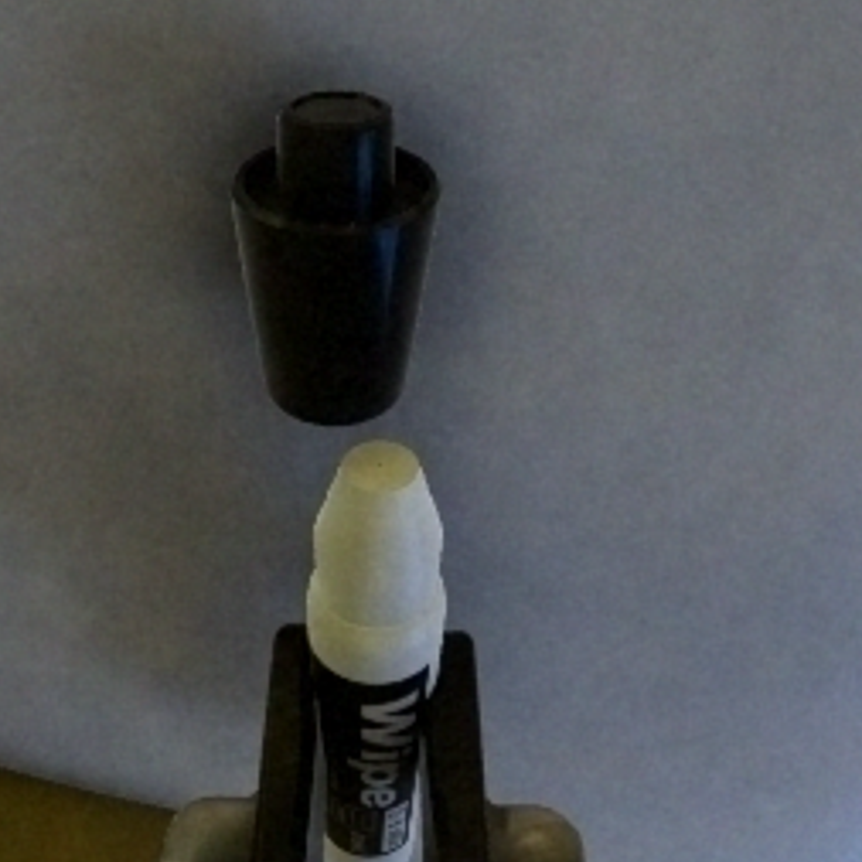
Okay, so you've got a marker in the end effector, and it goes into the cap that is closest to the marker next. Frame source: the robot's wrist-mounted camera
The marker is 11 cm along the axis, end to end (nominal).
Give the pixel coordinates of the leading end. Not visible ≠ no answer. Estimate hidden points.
(380, 465)
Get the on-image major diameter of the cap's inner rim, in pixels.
137 px
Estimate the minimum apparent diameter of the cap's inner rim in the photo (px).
90 px
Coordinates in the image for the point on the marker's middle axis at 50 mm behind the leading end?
(372, 709)
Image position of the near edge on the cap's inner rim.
(331, 424)
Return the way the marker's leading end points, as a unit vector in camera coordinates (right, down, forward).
[0.01, -0.84, -0.54]
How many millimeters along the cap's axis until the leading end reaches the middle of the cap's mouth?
5 mm
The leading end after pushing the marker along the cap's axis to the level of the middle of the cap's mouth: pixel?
(382, 431)
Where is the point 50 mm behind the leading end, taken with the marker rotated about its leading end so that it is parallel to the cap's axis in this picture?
(366, 685)
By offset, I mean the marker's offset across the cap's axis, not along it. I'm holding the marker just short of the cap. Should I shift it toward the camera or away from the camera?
I should shift it away from the camera.
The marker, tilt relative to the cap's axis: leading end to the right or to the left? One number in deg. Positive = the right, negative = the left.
-1
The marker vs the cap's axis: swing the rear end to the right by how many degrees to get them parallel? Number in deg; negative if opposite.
-1
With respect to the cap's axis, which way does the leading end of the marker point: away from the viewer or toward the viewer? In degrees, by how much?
Away, 5°
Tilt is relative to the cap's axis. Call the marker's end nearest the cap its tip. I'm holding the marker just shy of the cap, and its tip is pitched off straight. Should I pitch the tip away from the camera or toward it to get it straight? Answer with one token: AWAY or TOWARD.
TOWARD
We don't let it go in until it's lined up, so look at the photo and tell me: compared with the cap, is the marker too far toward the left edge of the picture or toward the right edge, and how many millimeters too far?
Toward the right edge, 5 mm
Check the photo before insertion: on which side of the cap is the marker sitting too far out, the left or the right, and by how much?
The right, 5 mm
